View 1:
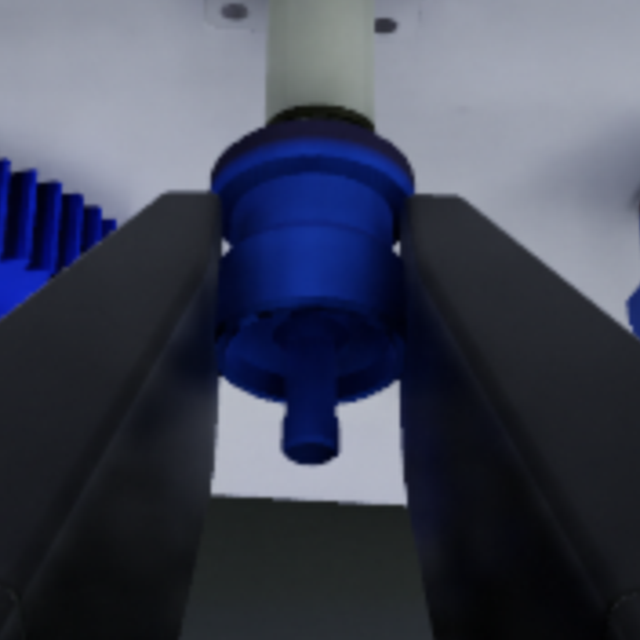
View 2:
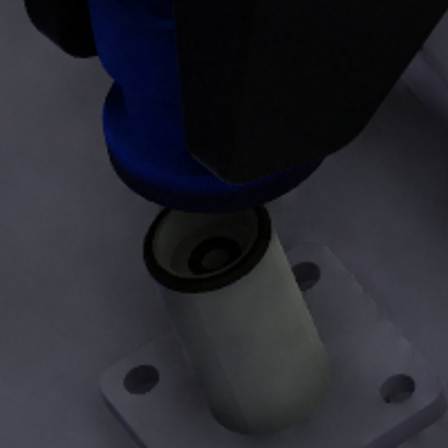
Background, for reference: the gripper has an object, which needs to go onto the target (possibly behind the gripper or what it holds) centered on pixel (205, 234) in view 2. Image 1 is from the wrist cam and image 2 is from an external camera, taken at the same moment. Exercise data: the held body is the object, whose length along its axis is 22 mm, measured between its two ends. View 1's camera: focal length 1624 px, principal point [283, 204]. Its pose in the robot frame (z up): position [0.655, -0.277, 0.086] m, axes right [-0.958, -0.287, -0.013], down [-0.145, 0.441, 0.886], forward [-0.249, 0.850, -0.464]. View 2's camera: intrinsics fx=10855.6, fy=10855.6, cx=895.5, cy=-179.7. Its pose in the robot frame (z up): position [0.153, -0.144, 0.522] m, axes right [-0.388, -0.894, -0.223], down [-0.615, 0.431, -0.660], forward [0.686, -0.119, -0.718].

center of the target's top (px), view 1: [319, 139]
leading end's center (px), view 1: [312, 178]
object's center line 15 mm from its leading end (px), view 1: [310, 356]
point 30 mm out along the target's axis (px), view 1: [318, 531]
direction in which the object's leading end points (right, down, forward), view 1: [0.02, -0.79, 0.61]
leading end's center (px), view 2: [222, 140]
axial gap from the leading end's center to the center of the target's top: 5.4 mm
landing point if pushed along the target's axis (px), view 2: [245, 194]
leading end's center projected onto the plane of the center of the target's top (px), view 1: [312, 113]
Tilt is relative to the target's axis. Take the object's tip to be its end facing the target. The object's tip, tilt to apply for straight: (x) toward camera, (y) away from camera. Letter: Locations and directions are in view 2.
y
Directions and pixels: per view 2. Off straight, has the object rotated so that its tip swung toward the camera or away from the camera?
Toward the camera
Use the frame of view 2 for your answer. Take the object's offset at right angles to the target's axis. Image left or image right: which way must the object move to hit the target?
Image left
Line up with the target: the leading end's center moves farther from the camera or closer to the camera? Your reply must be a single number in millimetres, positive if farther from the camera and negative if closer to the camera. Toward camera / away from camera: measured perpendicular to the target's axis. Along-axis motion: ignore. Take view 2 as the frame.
-1.9
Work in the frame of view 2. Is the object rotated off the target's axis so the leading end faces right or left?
left
